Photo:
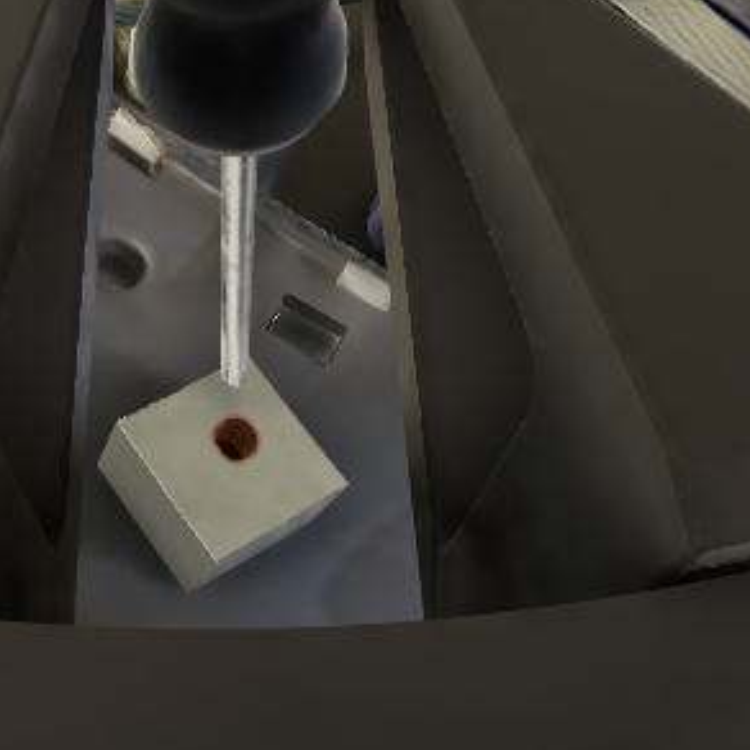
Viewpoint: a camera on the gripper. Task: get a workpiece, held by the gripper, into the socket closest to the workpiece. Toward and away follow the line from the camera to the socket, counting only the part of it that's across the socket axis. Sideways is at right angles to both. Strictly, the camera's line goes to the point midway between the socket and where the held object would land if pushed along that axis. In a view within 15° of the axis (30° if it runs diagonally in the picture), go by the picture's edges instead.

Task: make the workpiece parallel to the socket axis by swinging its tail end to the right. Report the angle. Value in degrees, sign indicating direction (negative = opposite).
11
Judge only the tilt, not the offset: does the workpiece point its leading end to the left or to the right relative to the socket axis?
Right
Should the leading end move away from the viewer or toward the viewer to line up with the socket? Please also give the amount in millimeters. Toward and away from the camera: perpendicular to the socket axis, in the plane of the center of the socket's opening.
Toward, 7.7 mm
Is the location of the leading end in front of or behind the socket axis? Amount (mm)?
Behind, 7.7 mm
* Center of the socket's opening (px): (236, 438)
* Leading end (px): (234, 387)
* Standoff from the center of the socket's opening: 0.7 mm
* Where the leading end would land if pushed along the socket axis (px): (233, 388)
